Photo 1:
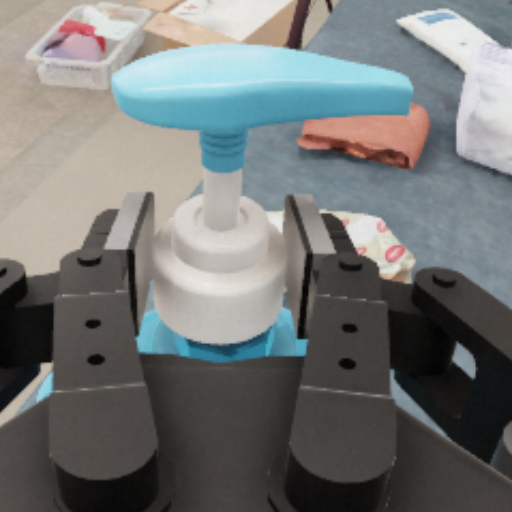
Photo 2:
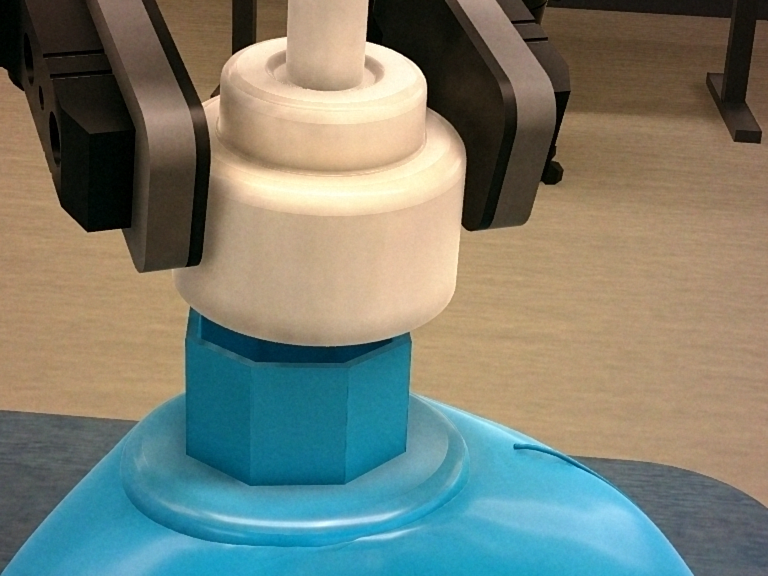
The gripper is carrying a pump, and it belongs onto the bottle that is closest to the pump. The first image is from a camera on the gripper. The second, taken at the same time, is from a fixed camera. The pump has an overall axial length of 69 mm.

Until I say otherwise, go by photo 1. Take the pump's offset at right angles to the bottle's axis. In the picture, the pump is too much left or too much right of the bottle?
Too much left
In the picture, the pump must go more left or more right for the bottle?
More right
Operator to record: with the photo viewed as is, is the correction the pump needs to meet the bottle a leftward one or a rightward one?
Rightward
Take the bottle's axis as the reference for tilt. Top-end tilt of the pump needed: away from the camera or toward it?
The top end needs tilting 7.9° toward the camera.
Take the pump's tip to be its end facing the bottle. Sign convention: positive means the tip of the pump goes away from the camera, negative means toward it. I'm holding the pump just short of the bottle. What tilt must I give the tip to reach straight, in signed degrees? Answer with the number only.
7.9
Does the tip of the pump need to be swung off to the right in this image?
Yes.
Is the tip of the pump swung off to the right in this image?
No.
